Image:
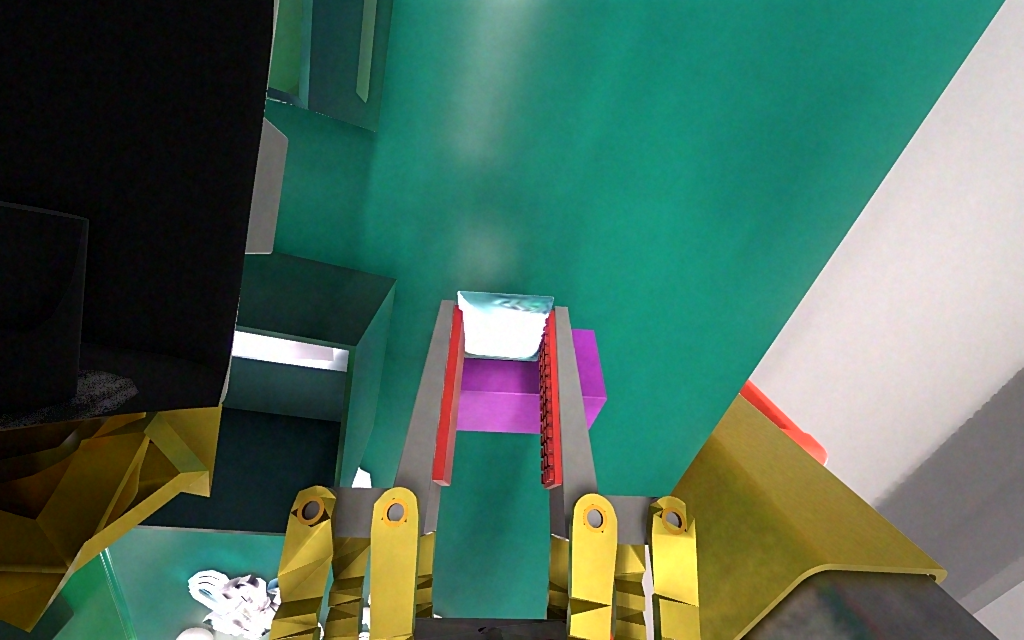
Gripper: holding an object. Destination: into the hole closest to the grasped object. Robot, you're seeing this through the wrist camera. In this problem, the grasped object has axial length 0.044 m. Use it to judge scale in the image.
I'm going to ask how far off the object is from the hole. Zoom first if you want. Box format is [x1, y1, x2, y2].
[420, 210, 590, 380]
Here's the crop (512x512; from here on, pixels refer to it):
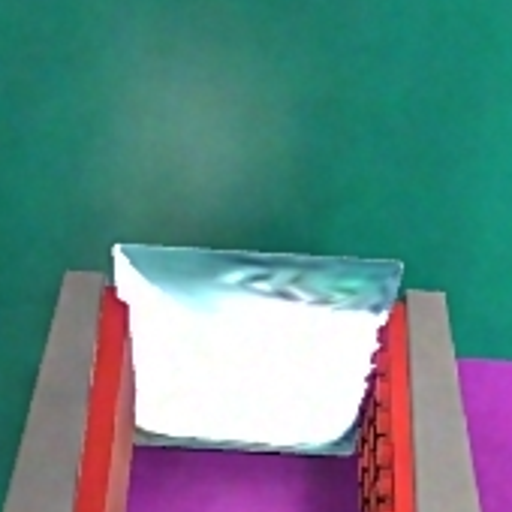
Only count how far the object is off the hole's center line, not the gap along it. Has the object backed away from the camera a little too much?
No
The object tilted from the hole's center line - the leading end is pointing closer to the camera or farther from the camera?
Farther
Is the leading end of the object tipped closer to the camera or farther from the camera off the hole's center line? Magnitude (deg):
5.9° farther
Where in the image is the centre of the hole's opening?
(244, 432)
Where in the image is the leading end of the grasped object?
(243, 448)
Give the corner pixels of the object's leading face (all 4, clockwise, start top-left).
(133, 439), (352, 450), (352, 457), (132, 446)
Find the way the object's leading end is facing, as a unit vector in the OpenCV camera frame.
[-0.07, 0.58, 0.81]
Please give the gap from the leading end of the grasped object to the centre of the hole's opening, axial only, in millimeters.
1.6
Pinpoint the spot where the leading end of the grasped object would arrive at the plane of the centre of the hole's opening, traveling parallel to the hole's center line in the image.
(242, 454)
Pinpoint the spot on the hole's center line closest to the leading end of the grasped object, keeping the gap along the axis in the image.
(245, 426)
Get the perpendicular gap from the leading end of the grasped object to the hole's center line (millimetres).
4.0
